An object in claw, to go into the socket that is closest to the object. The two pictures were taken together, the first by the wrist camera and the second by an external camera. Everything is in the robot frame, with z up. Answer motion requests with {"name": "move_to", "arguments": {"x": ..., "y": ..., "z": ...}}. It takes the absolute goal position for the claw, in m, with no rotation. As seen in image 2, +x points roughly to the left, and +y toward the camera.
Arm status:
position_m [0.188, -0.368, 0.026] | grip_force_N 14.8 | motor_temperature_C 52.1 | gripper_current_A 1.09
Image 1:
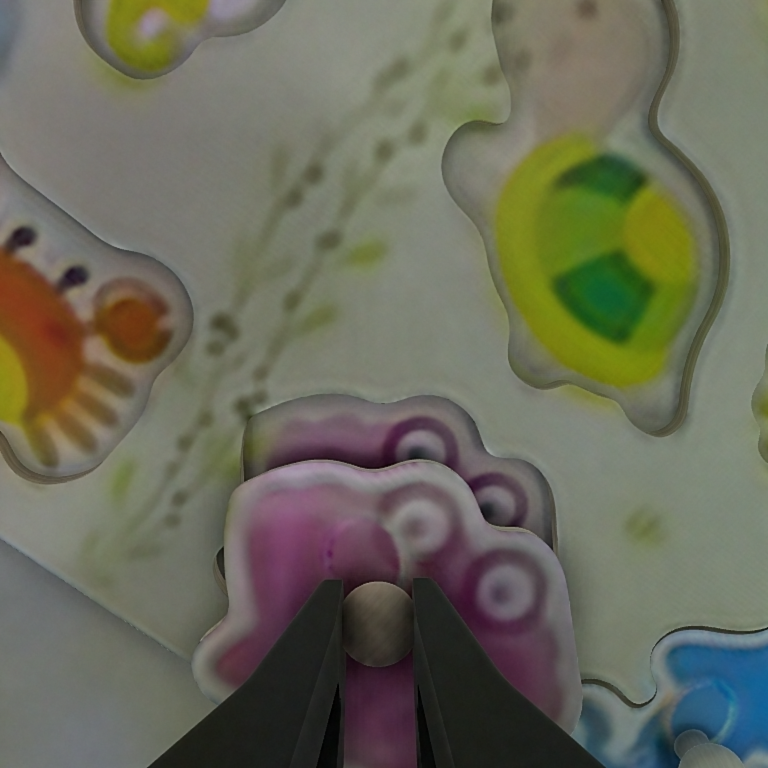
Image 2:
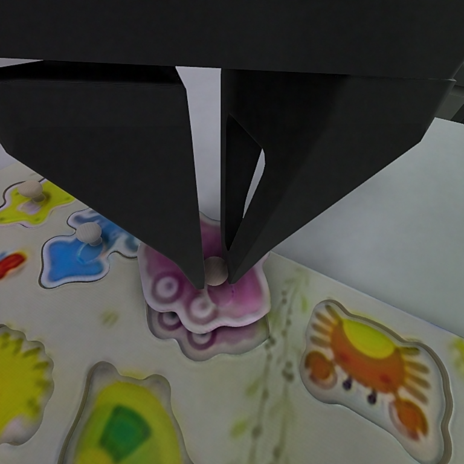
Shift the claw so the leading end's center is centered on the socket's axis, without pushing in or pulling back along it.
{"name": "move_to", "arguments": {"x": 0.189, "y": -0.360, "z": 0.026}}

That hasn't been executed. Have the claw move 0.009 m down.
{"name": "move_to", "arguments": {"x": 0.188, "y": -0.368, "z": 0.017}}
